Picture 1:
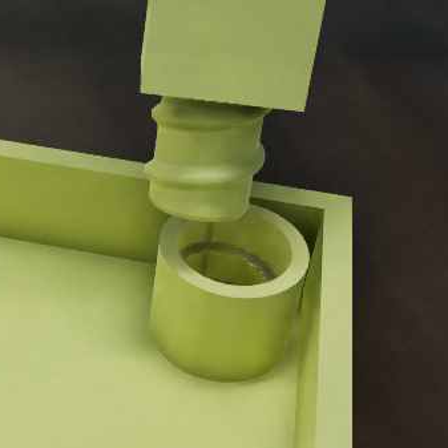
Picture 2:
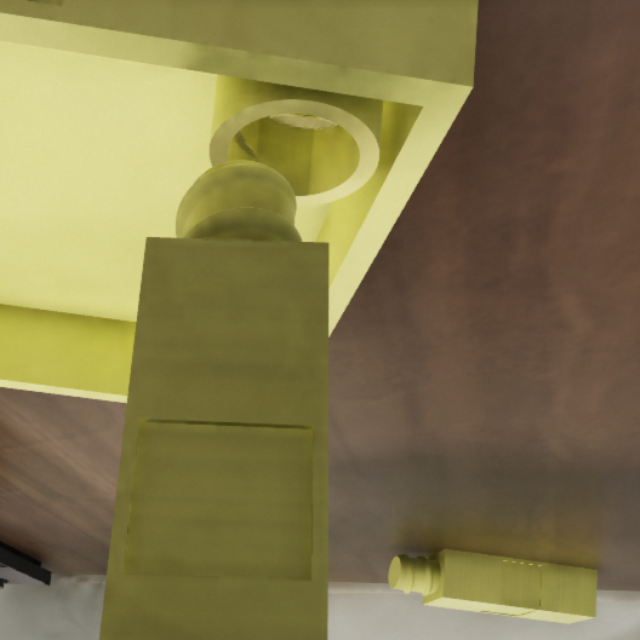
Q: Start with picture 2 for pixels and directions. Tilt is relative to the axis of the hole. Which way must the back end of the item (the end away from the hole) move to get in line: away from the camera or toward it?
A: Away from the camera
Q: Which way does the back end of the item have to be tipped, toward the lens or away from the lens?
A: Away from the lens
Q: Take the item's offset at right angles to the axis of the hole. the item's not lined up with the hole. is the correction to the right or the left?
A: to the right
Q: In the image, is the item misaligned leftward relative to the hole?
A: Yes
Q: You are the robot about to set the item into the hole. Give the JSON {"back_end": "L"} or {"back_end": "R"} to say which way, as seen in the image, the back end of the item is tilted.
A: {"back_end": "R"}
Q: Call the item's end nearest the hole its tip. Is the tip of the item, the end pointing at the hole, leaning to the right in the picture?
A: No
